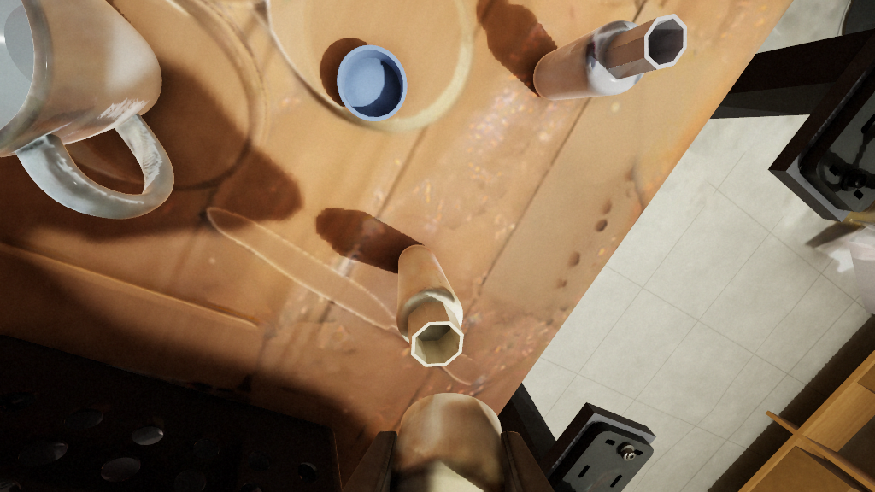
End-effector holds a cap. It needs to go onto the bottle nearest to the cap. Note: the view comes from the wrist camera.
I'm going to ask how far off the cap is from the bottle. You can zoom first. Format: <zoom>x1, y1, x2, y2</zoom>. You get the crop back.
<zoom>320, 212, 600, 492</zoom>
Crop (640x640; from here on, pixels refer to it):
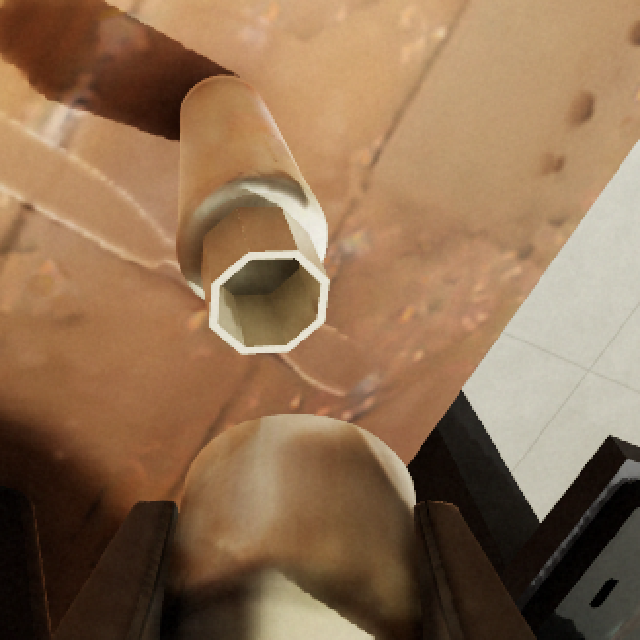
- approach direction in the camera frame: [-0.17, -0.32, 0.93]
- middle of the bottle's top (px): (269,302)
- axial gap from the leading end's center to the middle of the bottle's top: 43.5 mm
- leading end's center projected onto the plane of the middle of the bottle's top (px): (248,287)
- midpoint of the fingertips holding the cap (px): (292,535)
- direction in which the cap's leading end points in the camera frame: [0.08, -0.37, 0.93]
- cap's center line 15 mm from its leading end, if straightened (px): (328,611)
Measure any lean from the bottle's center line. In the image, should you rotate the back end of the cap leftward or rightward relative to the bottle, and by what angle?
Rightward, 15°
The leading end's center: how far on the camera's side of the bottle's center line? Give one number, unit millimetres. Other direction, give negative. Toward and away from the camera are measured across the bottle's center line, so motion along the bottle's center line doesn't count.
+4.2
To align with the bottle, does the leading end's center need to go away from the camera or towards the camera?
away
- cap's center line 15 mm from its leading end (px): (292,618)
